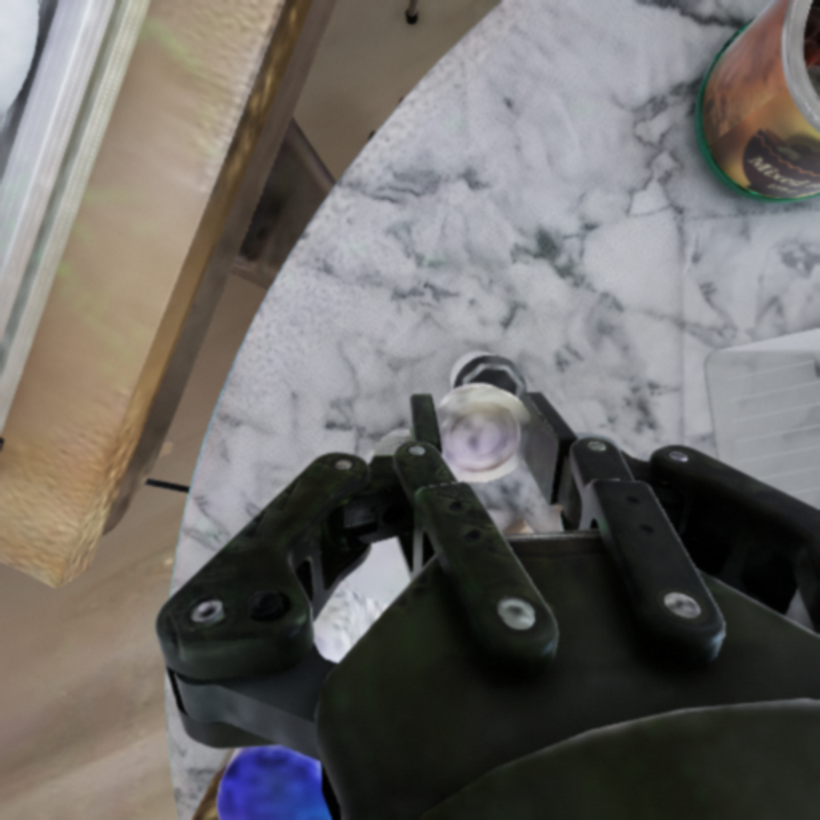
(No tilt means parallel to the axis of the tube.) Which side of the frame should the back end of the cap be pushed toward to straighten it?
Left
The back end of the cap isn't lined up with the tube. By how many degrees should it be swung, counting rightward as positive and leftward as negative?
-5°
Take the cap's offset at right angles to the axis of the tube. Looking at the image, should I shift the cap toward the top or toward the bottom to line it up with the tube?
Shift it toward the top of the image.
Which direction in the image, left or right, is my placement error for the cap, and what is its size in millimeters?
Left, 7.1 mm
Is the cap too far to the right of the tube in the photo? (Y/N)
N
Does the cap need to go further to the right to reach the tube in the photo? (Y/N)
Y
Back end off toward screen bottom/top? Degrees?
Toward screen bottom, 19°
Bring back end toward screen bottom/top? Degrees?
Toward screen top, 19°
